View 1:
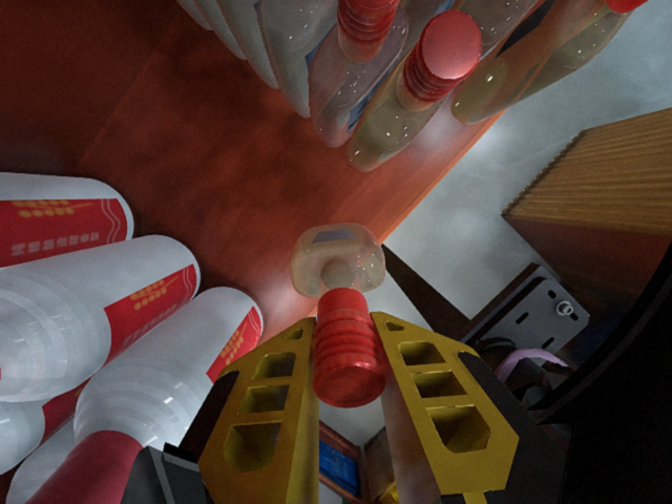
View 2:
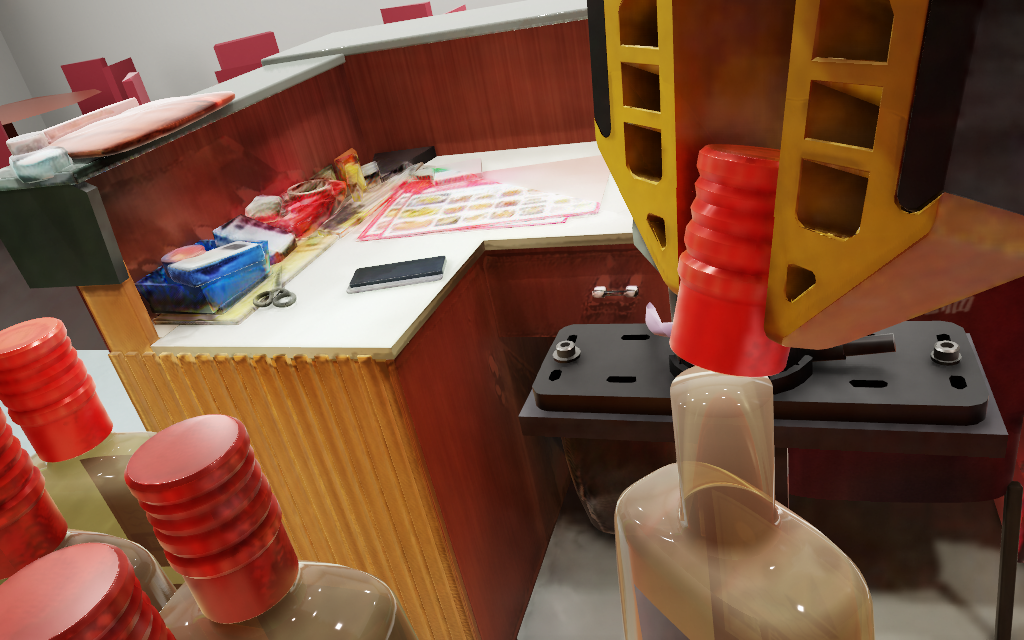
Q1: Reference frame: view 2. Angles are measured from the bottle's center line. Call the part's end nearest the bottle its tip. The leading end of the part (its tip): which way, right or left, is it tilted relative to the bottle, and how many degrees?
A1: Left, 14°
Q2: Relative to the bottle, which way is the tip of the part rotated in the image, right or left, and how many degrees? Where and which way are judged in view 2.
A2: Left, 14 degrees
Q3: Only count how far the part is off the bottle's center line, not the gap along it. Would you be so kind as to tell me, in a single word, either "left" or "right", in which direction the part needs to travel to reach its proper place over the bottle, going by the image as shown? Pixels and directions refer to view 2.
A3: left
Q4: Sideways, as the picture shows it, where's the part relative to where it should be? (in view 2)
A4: Too far right
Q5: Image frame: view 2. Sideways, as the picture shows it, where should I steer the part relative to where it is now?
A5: Further left
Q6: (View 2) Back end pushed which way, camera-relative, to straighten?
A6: Toward the camera.
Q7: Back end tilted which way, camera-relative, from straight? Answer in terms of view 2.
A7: Away from the camera.
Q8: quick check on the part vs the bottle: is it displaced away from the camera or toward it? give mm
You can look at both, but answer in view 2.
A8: away from the camera, 1.3 mm
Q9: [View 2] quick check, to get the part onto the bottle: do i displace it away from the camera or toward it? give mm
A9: toward the camera, 1.3 mm
